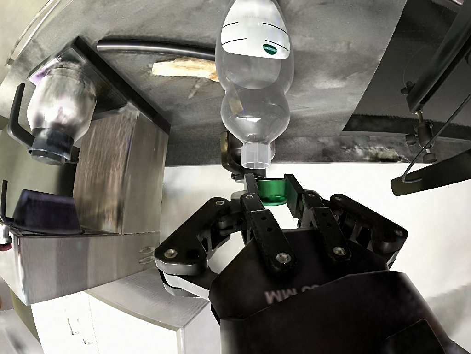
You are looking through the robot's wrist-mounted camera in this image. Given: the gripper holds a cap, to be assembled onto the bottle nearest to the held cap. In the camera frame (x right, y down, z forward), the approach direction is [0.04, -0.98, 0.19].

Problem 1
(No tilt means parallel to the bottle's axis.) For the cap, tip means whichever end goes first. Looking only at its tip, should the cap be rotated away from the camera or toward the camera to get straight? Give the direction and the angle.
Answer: Away from the camera, 14°

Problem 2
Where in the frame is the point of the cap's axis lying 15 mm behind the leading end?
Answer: (269, 196)

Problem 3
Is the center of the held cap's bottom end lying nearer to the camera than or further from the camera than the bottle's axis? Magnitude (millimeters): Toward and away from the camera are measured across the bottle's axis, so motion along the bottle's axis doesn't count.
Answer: Hard to tell from this view: probably between 10.0 mm nearer and 5.0 mm further. I'd look again from closer, or from another side.

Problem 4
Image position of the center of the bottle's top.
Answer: (255, 165)

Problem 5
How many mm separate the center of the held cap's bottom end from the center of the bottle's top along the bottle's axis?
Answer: 11.2 mm

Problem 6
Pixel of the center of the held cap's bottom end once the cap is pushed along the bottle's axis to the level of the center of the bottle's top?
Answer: (269, 165)

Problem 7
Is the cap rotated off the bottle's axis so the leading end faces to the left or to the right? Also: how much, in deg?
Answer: left, 1°

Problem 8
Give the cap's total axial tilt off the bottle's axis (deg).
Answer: 14°
